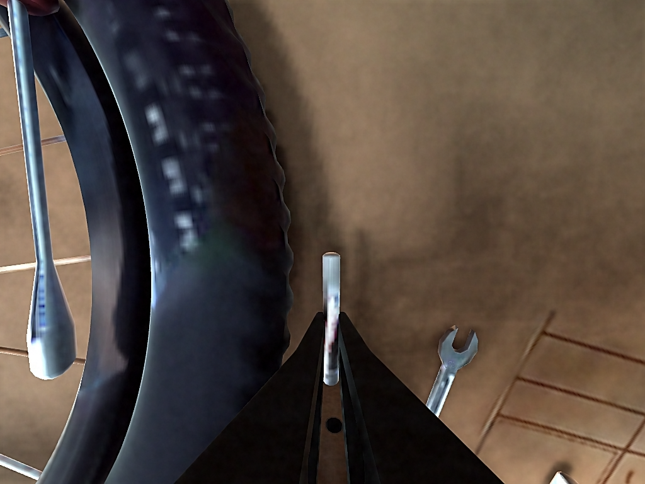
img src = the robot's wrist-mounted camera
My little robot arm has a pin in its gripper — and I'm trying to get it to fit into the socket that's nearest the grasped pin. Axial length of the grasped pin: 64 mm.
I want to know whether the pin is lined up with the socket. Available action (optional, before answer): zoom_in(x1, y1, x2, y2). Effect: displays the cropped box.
zoom_in(260, 310, 430, 480)
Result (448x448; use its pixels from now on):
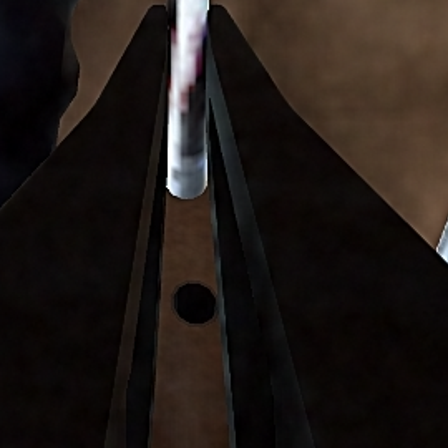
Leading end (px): (186, 186)
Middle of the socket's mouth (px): (194, 302)
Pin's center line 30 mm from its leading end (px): (187, 41)
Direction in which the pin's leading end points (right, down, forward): [0.01, 0.97, 0.24]
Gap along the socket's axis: 22.7 mm
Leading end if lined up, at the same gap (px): (204, 195)
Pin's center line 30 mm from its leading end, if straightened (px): (198, 35)
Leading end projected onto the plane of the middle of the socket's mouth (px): (177, 292)
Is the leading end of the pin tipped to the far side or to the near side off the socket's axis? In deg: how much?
Far side, 4°
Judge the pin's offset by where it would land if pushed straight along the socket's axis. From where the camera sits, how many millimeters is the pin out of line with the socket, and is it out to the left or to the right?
3.4 mm, to the left
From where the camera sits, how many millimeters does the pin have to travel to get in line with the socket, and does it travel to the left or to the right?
3.4 mm, to the right
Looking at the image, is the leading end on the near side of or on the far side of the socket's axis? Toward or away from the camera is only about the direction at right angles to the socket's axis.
Far side
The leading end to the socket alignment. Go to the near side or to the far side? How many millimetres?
Near side, 1.6 mm
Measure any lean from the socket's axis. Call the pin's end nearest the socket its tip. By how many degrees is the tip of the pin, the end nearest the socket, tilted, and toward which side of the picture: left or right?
4° to the right
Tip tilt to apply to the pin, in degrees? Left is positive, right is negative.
+4°
